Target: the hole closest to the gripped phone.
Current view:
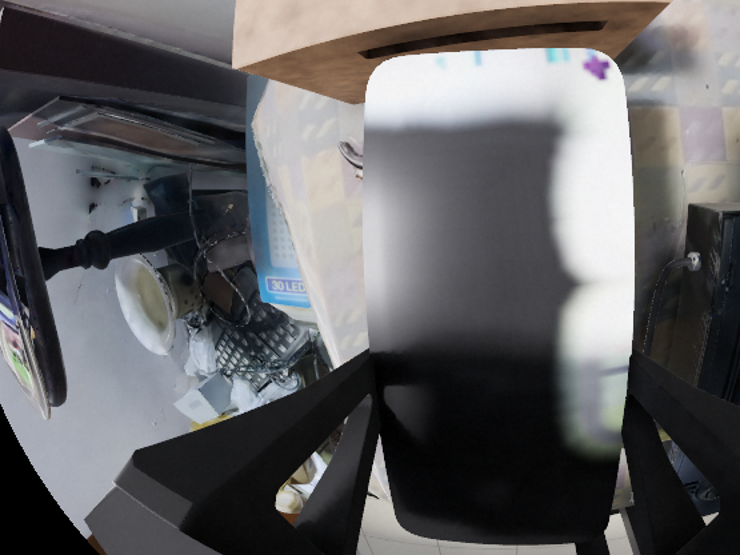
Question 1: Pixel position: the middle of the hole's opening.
x=480, y=35
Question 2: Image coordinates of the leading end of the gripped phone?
x=492, y=54
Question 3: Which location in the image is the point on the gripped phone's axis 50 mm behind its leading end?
x=496, y=240
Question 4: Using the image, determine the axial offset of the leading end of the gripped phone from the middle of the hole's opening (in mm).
6 mm
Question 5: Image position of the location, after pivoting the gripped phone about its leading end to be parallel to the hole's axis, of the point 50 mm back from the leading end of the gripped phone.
x=512, y=236
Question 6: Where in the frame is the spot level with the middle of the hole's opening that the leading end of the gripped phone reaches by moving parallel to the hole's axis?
x=490, y=34
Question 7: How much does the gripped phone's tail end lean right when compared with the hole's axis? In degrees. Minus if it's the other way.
-5
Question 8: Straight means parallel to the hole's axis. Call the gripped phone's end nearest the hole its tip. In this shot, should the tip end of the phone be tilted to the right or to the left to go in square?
It should be tilted to the left.
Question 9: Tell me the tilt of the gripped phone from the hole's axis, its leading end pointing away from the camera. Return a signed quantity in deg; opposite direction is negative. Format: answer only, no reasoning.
8
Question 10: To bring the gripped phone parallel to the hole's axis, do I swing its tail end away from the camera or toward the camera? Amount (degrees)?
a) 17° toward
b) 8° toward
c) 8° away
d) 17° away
c
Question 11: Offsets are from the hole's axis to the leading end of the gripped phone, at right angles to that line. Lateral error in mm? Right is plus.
3 mm
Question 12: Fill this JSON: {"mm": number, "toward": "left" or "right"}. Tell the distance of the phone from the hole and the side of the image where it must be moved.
{"mm": 3, "toward": "left"}
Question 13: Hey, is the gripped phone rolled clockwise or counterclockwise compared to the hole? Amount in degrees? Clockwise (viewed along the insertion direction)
0°
